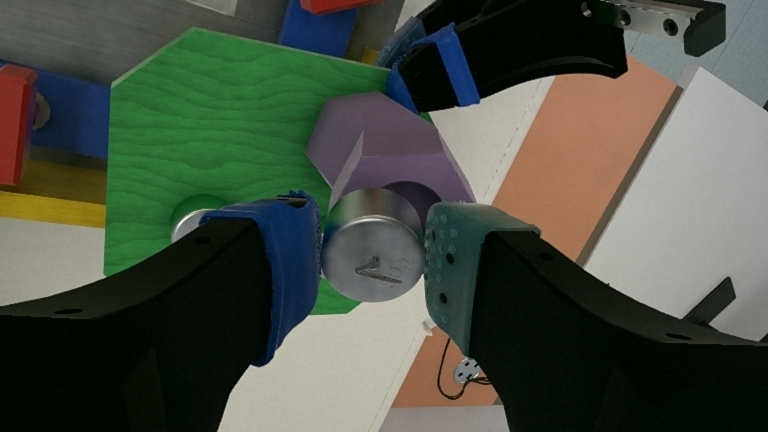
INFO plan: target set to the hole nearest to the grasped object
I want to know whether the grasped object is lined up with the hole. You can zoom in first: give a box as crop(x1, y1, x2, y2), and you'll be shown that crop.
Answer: crop(240, 30, 500, 290)
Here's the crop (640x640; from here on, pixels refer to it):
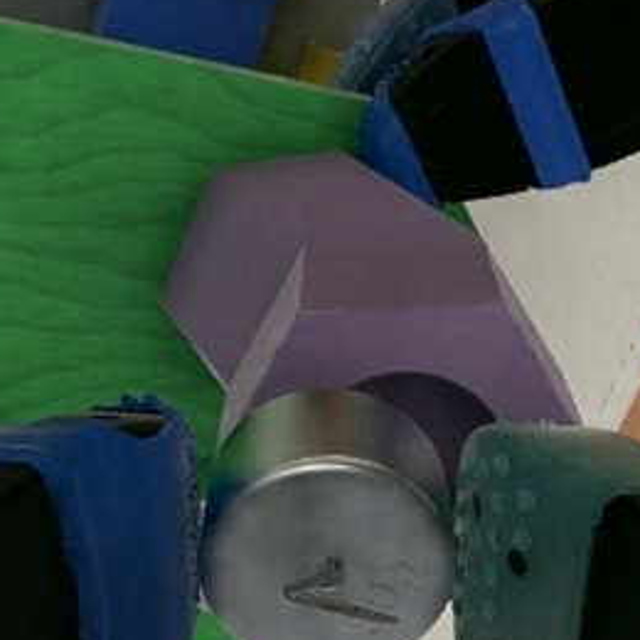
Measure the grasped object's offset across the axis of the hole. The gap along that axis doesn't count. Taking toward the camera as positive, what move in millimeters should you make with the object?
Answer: -9 mm
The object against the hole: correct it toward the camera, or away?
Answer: away
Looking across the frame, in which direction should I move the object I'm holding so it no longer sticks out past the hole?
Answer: To the right.
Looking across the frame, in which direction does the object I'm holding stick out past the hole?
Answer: To the left.
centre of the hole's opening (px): (404, 466)
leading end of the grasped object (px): (327, 491)
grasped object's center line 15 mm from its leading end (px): (327, 573)
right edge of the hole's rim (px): (507, 462)
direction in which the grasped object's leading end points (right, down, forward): [-0.02, -0.49, 0.87]
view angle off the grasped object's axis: 31°
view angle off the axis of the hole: 28°
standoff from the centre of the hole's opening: 21 mm
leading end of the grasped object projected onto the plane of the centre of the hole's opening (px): (329, 405)
